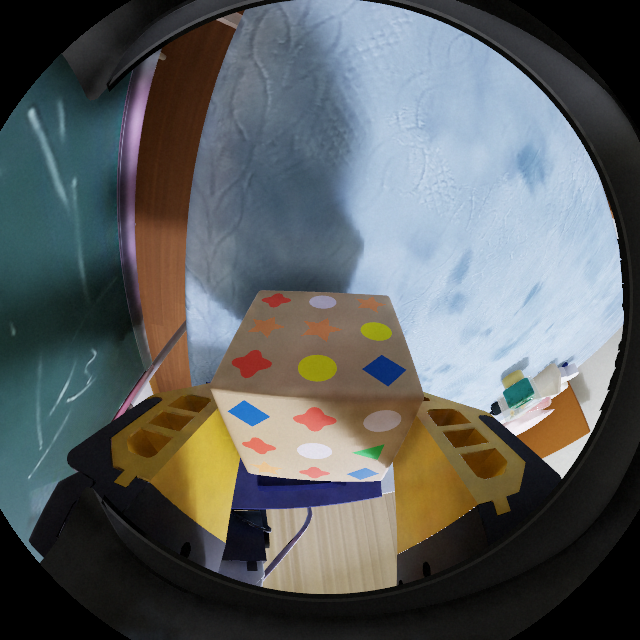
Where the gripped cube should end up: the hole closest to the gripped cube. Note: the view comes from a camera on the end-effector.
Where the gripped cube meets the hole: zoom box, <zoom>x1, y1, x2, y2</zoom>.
<zoom>200, 290, 480, 570</zoom>
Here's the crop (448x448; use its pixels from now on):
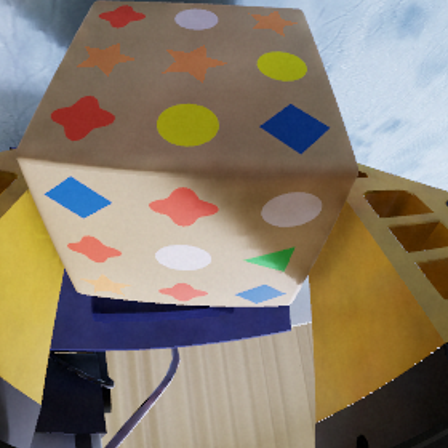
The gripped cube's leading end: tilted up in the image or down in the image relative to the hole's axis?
Down
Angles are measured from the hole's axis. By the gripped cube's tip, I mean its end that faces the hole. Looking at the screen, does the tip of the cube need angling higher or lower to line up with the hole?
Higher
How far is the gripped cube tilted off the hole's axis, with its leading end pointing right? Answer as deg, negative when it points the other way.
13
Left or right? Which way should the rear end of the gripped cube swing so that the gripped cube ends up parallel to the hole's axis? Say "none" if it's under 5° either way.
Right
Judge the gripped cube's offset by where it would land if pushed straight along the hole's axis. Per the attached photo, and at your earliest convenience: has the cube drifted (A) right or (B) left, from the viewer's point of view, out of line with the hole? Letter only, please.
B
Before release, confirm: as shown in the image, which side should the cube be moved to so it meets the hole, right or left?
Right
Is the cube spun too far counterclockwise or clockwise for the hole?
Clockwise
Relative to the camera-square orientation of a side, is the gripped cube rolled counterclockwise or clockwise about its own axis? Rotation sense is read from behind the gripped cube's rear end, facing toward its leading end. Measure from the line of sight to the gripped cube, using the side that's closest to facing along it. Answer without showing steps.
Clockwise
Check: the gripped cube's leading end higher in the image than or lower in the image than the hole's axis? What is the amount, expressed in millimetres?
7.4 mm higher
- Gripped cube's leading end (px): (189, 219)
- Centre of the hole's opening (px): (162, 252)
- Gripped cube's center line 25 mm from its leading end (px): (190, 164)
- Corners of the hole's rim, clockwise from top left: (90, 182), (224, 184), (234, 314), (92, 322)
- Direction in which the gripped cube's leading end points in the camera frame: [-0.02, 0.84, 0.54]
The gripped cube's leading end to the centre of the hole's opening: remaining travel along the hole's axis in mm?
Hard to tell from nearly end-on: probably 53 to 72 mm. A side view would settle it.
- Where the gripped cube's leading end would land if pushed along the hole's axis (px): (154, 234)
